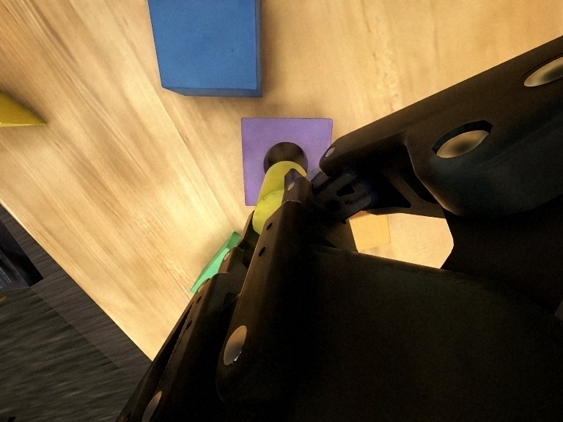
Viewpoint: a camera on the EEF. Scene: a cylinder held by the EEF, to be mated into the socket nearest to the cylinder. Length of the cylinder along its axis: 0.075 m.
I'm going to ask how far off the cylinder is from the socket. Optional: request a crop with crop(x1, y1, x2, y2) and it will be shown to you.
crop(230, 100, 360, 230)
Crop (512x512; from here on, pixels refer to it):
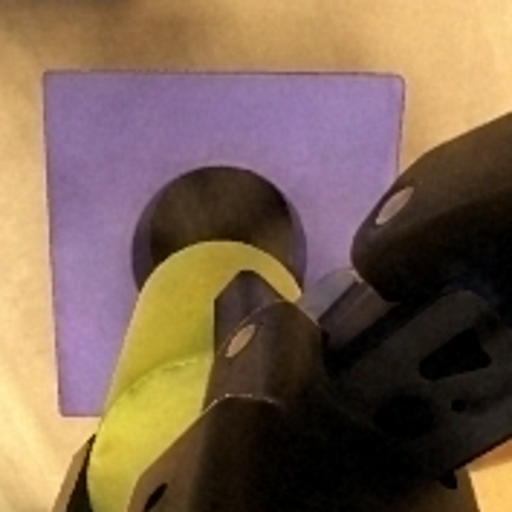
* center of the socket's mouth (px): (219,258)
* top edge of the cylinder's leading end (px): (221,239)
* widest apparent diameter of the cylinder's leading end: 172 px
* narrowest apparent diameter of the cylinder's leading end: 166 px
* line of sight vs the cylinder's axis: 17°
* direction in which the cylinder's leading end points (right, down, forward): [0.02, -0.42, 0.91]
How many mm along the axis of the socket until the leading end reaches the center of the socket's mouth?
Hard to tell from nearly end-on: probably 2 to 21 mm. A side view would settle it.
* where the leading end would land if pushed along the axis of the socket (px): (220,321)
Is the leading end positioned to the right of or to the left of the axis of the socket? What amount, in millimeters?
right, 0.3 mm
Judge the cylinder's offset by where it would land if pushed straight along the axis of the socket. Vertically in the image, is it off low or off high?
Low
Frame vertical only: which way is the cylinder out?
Toward the bottom
